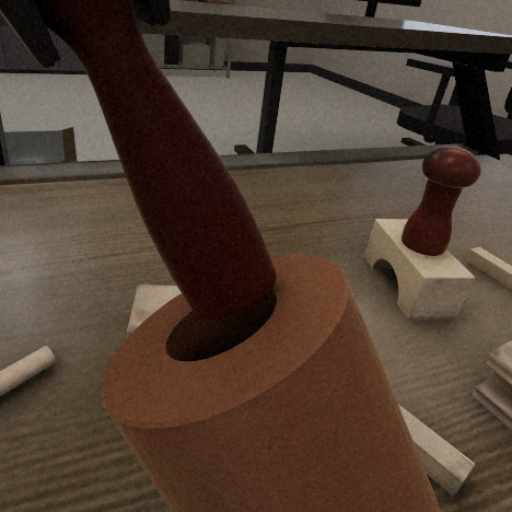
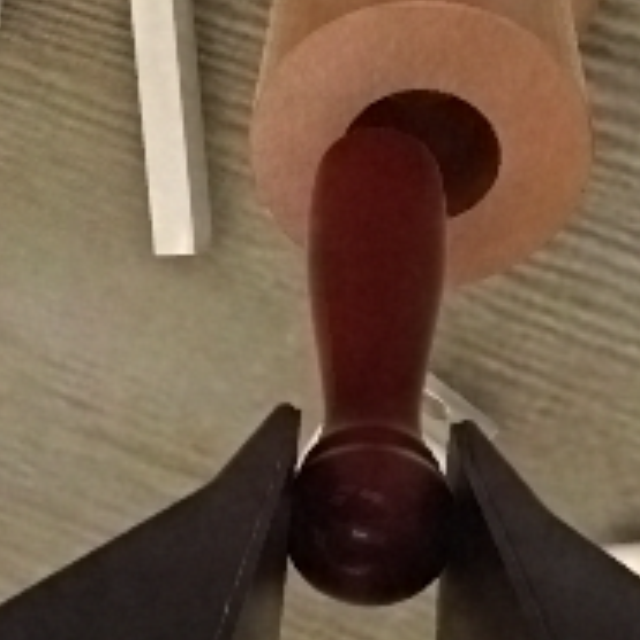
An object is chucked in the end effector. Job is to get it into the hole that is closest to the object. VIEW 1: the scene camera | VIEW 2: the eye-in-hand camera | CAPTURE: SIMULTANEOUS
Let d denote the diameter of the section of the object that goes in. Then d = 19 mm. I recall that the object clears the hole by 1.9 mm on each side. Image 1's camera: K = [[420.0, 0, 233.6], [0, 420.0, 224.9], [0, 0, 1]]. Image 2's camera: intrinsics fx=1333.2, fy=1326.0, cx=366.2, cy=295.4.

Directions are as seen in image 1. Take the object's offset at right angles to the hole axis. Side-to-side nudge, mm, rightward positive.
-5 mm

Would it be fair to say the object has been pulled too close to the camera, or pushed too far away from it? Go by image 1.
pushed

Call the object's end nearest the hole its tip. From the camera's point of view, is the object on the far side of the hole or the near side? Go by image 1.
The far side

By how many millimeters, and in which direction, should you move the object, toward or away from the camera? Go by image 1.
4 mm toward the camera
